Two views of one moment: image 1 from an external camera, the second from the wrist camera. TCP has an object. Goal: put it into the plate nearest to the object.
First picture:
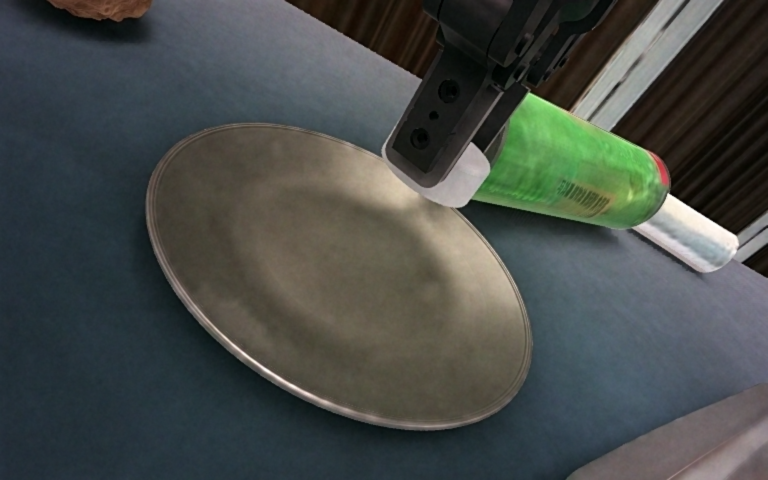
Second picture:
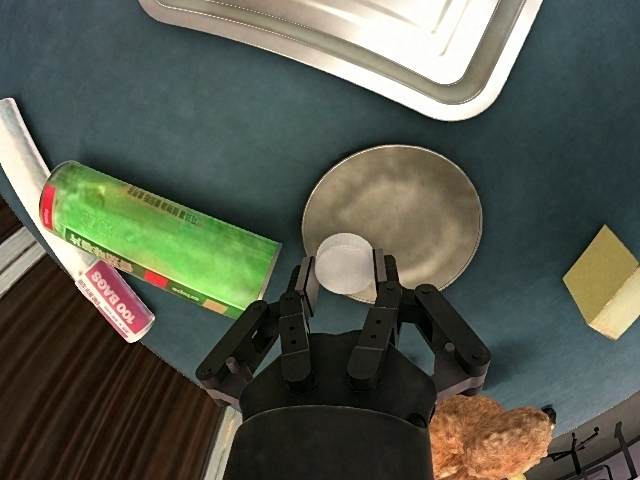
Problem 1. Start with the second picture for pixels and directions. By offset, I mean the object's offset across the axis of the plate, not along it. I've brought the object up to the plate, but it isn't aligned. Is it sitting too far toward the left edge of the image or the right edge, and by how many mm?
The left edge, 35.2 mm

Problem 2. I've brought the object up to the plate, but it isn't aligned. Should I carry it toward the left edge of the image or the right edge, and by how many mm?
The right edge, 35.2 mm

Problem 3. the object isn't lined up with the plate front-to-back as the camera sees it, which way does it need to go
forward, toward the camera

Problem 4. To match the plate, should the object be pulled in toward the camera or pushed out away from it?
Pulled in
